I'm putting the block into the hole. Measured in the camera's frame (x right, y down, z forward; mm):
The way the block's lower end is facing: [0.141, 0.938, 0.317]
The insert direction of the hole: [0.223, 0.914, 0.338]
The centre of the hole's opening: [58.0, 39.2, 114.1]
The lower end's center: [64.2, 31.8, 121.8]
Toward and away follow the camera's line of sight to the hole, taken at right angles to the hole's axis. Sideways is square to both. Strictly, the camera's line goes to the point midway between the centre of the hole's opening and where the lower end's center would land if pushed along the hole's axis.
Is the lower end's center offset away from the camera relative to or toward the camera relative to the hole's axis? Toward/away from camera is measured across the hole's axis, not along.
away
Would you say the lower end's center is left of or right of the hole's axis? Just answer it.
right
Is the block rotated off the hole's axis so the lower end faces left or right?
left
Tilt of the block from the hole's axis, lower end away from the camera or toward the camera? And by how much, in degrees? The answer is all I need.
3° toward
